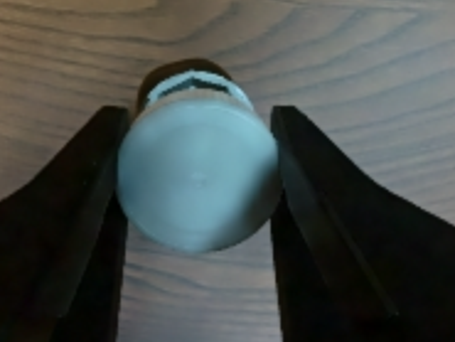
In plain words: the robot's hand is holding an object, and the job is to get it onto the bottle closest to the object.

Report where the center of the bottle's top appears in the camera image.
(196, 123)

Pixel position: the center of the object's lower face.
(198, 160)

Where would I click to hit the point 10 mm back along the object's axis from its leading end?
(198, 172)

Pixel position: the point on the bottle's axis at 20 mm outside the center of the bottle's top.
(196, 112)

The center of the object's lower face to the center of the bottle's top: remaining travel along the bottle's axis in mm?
Hard to tell when looking along the axis: about 0 to 10 mm. A side view would settle it.

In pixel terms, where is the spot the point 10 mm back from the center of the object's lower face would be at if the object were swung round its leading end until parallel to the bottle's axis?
(198, 158)

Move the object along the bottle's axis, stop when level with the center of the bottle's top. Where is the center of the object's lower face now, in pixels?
(198, 161)

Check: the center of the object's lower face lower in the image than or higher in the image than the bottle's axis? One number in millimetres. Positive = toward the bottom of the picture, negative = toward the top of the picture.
8.5

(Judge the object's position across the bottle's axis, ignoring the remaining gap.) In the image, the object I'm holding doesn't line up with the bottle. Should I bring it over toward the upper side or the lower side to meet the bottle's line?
upper

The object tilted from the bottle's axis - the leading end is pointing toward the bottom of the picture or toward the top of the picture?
up

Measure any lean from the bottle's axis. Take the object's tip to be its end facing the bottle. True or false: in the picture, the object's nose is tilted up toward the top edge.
True
